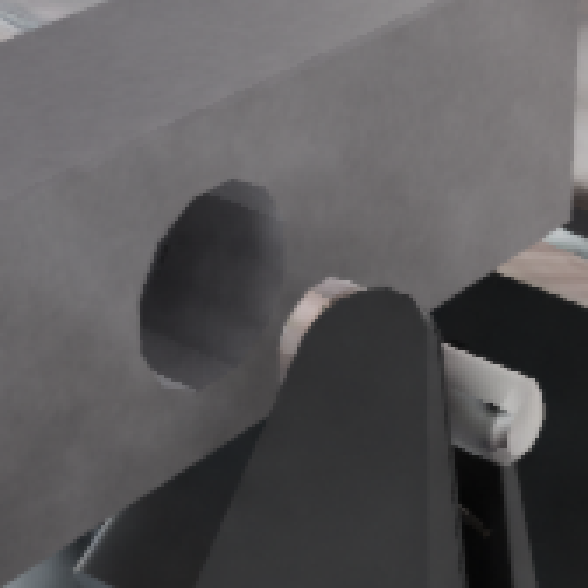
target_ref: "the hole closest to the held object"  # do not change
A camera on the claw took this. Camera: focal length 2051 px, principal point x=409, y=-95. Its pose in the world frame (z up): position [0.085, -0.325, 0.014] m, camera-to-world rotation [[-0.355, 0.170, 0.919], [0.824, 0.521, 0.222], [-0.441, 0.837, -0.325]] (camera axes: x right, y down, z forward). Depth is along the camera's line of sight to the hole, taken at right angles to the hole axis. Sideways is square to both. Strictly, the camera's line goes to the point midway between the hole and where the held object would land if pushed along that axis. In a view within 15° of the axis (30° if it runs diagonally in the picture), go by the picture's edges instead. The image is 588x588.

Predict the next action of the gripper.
It's lined up and straight, so guide it straight in.

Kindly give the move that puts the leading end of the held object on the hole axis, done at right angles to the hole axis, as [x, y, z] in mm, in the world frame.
[-1.1, -1.4, -0.3]
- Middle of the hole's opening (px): x=215, y=285
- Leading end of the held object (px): x=301, y=331
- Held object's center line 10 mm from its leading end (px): x=439, y=389
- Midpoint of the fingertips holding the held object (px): x=416, y=296
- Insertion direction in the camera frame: [-0.79, -0.19, 0.58]
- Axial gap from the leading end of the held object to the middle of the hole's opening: 6 mm
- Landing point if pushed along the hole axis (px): x=227, y=300
